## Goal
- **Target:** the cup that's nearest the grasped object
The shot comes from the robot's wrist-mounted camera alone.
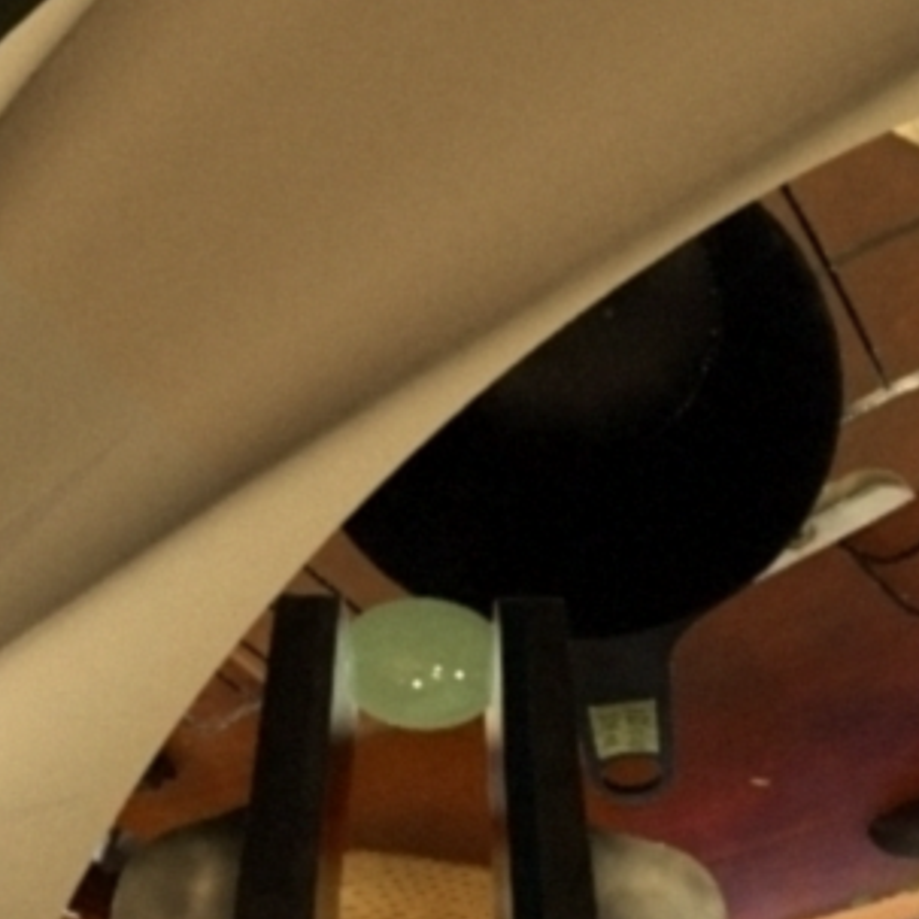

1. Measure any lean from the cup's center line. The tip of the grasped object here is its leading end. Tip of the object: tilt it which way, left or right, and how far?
5° to the right

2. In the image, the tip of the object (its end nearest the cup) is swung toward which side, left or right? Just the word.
left

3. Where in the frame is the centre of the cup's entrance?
(575,445)

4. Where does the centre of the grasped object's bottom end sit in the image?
(422,640)

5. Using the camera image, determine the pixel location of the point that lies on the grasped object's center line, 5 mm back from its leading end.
(421,675)

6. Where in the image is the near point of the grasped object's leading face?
(418,587)

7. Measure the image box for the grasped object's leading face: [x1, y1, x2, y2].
[345, 588, 500, 685]
